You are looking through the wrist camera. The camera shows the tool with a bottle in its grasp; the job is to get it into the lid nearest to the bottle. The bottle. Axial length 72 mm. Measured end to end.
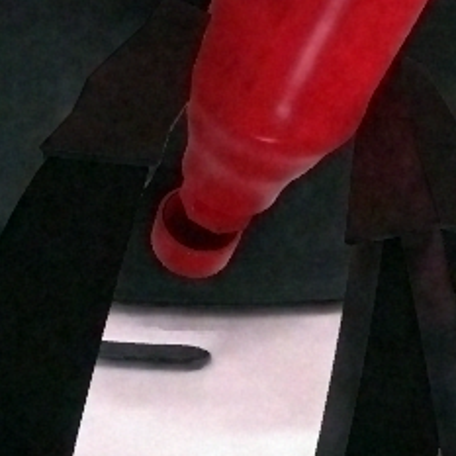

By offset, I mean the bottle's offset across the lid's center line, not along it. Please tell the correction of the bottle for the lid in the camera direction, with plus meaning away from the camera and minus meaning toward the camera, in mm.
+8 mm
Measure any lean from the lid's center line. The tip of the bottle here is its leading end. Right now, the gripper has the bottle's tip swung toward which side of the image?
Left
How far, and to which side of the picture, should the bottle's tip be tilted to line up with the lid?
3° to the right
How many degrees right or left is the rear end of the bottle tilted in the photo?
3° right.
